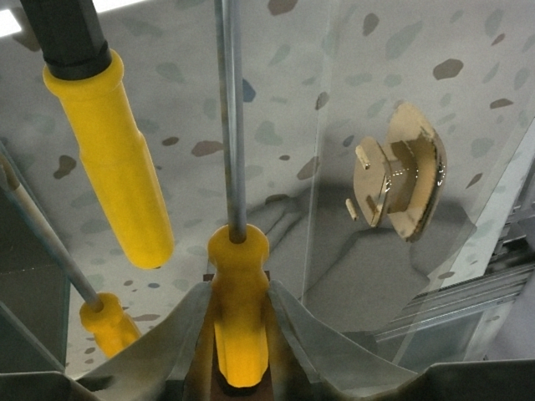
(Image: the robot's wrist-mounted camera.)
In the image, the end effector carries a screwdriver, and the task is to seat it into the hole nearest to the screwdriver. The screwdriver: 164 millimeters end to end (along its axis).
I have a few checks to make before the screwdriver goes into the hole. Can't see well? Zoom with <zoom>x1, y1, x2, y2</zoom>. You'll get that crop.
<zoom>130, 201, 330, 401</zoom>
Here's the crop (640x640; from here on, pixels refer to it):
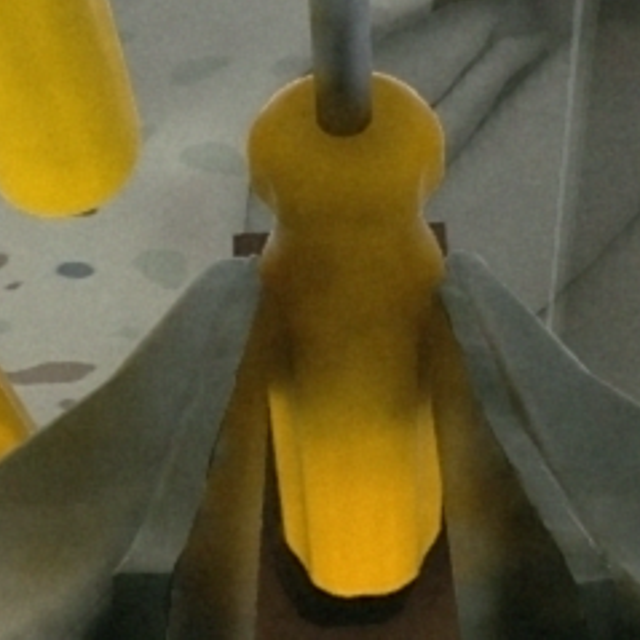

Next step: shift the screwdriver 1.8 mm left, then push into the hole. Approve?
No. Tilt the screwdriver's tail end 9° closer to the camera, pivoting on its leading end. Then make that move, and guide it straight in.

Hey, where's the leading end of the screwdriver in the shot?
(363, 532)

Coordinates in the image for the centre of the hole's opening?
(349, 548)

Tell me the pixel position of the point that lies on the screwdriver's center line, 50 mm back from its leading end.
(350, 253)

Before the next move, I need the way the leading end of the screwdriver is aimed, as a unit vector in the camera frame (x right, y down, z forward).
[-0.01, 0.77, 0.64]

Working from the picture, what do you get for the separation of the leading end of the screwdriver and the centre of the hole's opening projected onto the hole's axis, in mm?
4.1 mm

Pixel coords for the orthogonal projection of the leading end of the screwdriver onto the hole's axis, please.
(348, 535)

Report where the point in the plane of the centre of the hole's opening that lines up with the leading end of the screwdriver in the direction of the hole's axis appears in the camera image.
(364, 545)

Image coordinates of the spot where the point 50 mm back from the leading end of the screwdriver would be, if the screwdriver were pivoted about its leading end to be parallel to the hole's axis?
(350, 324)
